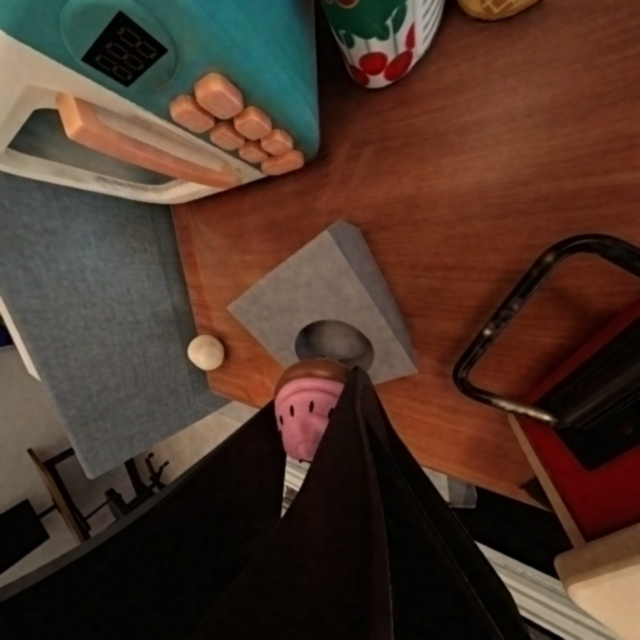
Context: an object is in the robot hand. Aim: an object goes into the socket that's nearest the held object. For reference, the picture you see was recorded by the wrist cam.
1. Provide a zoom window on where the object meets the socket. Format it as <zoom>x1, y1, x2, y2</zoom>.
<zoom>230, 280, 460, 510</zoom>
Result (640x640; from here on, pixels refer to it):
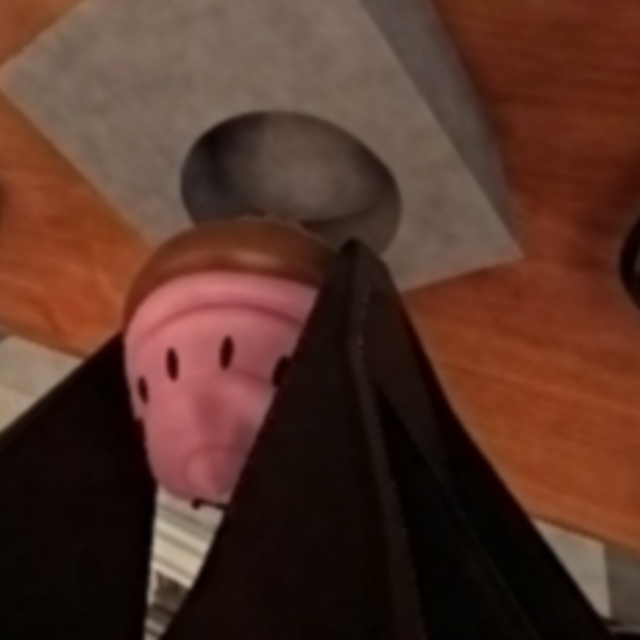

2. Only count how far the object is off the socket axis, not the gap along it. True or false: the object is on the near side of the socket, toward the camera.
False

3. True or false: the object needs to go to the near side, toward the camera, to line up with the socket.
True

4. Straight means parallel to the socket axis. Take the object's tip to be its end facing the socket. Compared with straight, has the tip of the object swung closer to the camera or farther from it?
farther

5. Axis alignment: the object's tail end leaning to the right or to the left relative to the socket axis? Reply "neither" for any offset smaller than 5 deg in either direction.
neither

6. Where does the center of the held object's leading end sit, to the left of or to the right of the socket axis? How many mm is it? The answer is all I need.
0 mm

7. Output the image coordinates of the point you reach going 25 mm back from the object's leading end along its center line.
(252, 345)

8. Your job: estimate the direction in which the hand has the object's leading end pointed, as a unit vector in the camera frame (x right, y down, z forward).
[0.18, -0.39, 0.90]

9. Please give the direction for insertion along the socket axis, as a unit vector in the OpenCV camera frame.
[0.21, -0.54, 0.82]

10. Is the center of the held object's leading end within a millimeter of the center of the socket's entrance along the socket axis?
No

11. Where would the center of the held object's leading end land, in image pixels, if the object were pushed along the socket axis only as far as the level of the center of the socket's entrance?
(282, 221)

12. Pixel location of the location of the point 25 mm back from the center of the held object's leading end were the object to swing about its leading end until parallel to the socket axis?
(249, 359)
